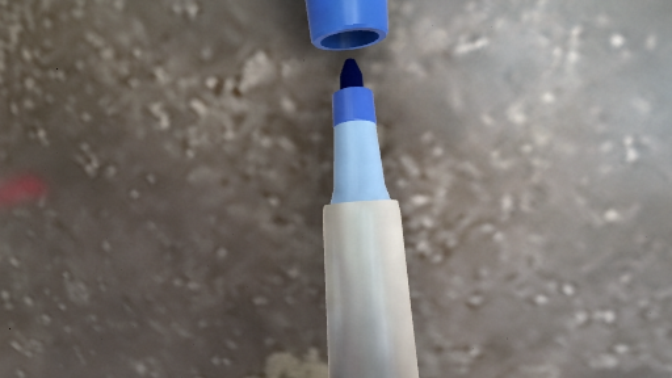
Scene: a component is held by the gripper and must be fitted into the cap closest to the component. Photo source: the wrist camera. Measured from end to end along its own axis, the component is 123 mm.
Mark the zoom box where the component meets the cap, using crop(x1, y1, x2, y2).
crop(220, 0, 470, 250)
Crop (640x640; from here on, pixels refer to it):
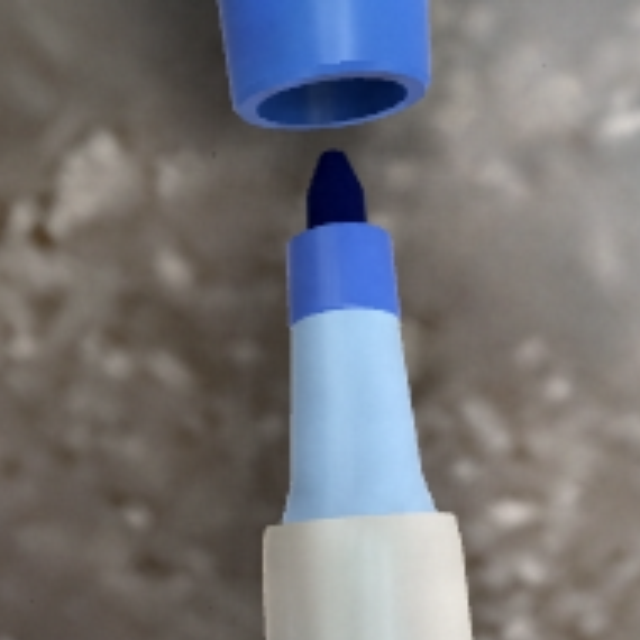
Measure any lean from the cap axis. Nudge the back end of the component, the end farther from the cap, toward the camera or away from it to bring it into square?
Away from it
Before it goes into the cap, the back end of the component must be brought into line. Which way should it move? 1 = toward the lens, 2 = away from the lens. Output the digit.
2
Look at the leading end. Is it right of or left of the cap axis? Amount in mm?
0 mm
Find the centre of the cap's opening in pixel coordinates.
(331, 103)
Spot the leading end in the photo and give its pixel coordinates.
(331, 152)
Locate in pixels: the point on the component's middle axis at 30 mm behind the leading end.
(362, 560)
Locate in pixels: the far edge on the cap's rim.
(333, 123)
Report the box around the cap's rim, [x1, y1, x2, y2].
[256, 77, 407, 124]
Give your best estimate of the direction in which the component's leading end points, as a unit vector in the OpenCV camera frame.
[-0.07, -0.99, 0.11]
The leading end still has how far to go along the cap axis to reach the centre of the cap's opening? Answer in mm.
4 mm
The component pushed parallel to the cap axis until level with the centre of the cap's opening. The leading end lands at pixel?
(327, 97)
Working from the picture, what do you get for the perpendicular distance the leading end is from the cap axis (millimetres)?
2 mm
